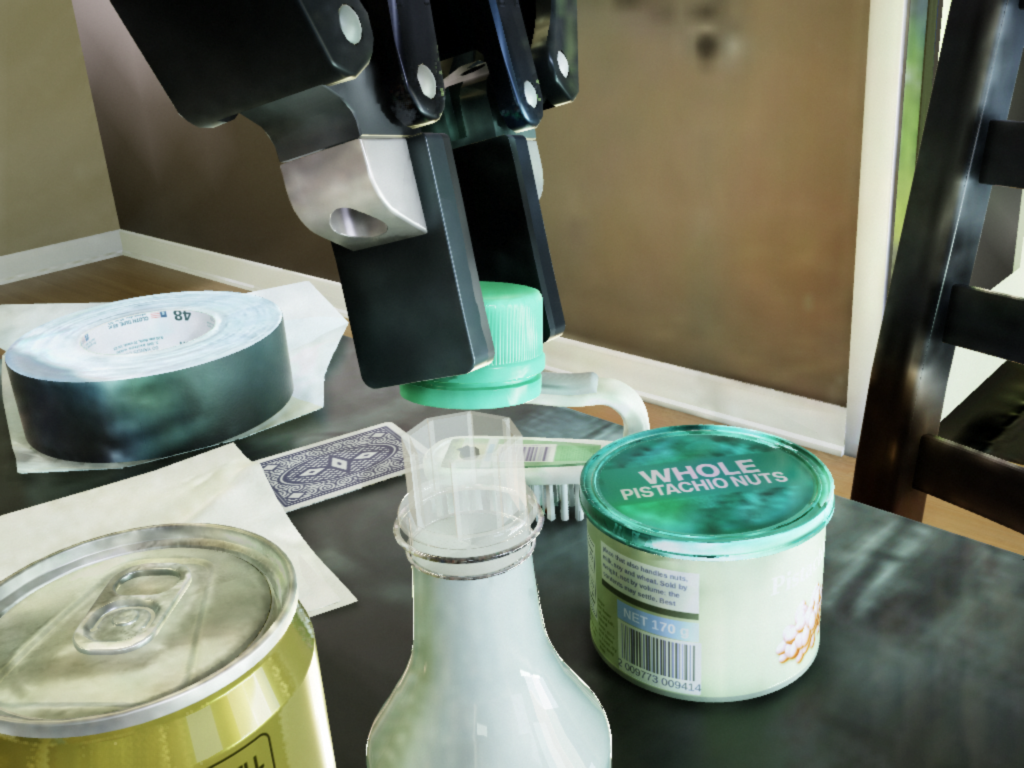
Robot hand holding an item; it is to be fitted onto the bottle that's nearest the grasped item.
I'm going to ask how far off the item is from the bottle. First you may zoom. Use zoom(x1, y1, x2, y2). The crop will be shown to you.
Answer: zoom(350, 290, 590, 530)
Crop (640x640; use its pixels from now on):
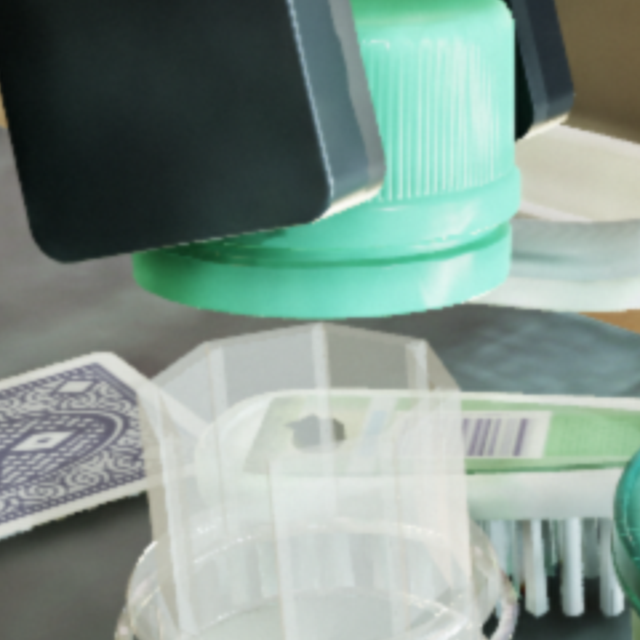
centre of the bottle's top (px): (296, 389)
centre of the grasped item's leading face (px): (321, 272)
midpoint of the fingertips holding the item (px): (326, 191)
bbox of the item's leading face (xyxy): [132, 230, 508, 320]
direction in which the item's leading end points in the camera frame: [0.00, 0.97, 0.23]
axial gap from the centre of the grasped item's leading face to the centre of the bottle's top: 0.49 cm

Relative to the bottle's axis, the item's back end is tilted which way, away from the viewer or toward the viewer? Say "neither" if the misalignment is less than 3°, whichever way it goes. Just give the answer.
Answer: away

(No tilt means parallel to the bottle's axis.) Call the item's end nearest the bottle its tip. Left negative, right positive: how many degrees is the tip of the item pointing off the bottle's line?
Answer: -4.4°

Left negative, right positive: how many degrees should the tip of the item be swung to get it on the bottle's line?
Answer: 4.4°

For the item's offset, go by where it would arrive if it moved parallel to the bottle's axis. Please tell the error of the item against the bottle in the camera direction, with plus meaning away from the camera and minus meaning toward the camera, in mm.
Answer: +7.3 mm

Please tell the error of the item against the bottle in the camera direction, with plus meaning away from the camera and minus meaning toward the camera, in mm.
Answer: +7.3 mm
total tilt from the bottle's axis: 9.9°
